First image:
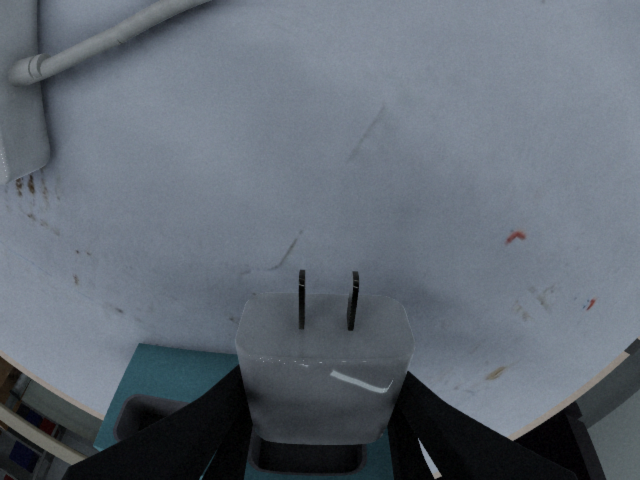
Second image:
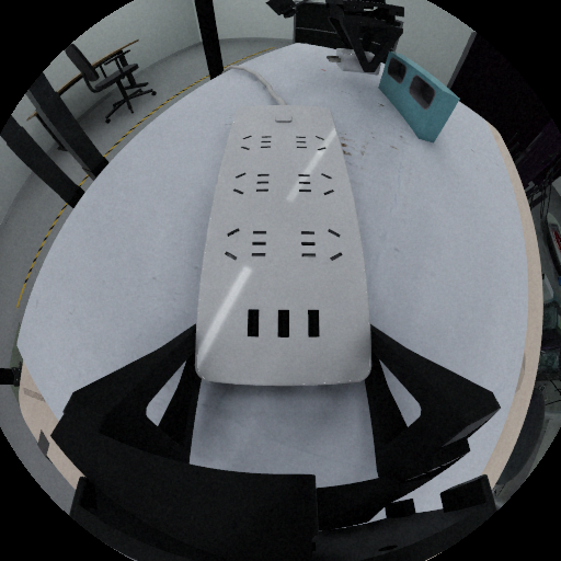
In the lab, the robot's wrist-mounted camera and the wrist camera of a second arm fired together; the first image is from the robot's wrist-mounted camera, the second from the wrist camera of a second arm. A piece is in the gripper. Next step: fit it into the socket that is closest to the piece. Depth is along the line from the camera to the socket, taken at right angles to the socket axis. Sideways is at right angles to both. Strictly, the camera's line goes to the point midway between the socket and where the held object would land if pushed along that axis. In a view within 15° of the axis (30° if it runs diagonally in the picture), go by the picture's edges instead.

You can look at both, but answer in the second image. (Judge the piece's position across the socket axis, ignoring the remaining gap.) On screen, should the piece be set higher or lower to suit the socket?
lower

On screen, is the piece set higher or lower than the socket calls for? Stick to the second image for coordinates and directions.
higher

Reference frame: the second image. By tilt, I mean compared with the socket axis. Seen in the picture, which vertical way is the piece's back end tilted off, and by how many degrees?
Down, 4°

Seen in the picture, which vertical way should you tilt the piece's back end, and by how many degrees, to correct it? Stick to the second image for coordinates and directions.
Up, 4°

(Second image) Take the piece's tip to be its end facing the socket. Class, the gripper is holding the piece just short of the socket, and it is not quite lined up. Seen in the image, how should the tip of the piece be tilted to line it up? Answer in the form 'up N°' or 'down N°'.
down 4°

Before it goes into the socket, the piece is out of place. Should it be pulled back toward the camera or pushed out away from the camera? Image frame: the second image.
Pulled back

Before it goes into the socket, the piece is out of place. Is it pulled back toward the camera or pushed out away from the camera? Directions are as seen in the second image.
Pushed out

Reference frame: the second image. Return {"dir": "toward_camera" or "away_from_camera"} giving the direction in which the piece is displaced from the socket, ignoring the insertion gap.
{"dir": "away_from_camera"}

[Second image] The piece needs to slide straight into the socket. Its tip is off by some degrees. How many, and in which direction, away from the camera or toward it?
3 degrees, toward the camera.
